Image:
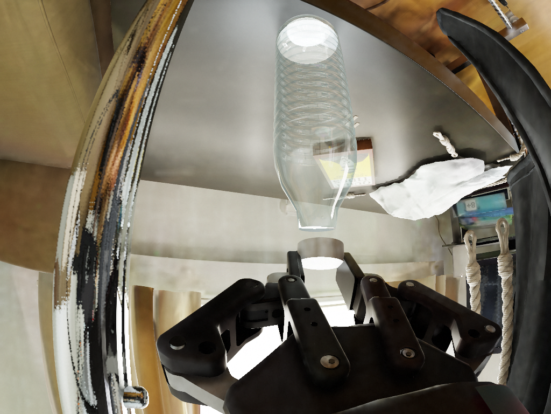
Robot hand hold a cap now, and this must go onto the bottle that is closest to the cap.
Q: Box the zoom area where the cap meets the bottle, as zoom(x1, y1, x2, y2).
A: zoom(280, 190, 380, 290)
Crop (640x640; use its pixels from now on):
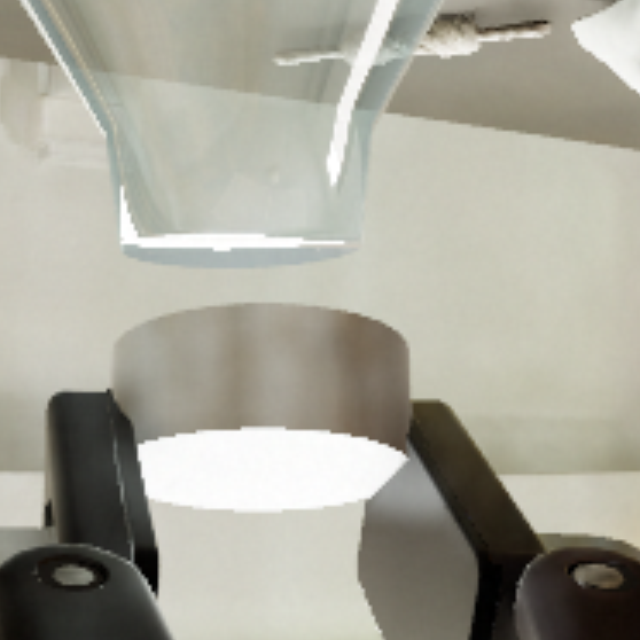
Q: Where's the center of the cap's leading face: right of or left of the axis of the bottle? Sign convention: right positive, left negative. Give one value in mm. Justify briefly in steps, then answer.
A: Leading end at [260, 356], bottle at [241, 248]
Gap along the axis ≈ 11.6 mm
Pushed straight on, it lands at [258, 240]
Its miss has a component of 16.3 px right
Scale that way ≈ 9.84 px/mm
Offset = 16.3 / 9.84 = 1.7 mm
Answer: 1.7
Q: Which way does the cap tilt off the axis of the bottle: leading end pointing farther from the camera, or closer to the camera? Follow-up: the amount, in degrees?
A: 13° farther
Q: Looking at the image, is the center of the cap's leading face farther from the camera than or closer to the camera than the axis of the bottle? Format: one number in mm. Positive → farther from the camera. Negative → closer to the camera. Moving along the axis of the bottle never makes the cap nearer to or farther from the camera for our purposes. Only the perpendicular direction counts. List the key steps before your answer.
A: Leading end at [260, 356], bottle at [241, 248]
Gap along the axis ≈ 11.6 mm
Pushed straight on, it lands at [258, 240]
Its miss has a component of 7.0 px closer to the camera
Scale that way ≈ 1.78 px/mm
Offset = 7.0 / 1.78 = 3.9 mm
Answer: -3.9
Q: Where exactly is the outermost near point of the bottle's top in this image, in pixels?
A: [240, 224]
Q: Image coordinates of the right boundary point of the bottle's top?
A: [365, 244]
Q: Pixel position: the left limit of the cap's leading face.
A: [111, 357]
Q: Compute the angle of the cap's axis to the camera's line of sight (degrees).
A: 71
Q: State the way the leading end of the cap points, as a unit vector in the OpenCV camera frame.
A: [0.06, -0.89, 0.46]
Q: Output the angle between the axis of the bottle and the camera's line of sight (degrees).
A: 80
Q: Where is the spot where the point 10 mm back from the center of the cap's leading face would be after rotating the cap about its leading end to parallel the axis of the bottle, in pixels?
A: [261, 457]
